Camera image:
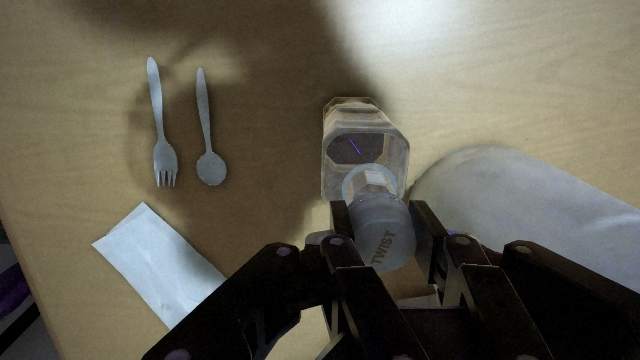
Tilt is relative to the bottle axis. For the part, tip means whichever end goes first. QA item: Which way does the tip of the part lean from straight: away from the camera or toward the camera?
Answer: The tip leans 9° toward the camera.

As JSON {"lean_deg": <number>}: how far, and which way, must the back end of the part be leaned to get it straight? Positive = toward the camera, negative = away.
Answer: {"lean_deg": 9}

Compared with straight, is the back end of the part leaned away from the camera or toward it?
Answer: Away from the camera
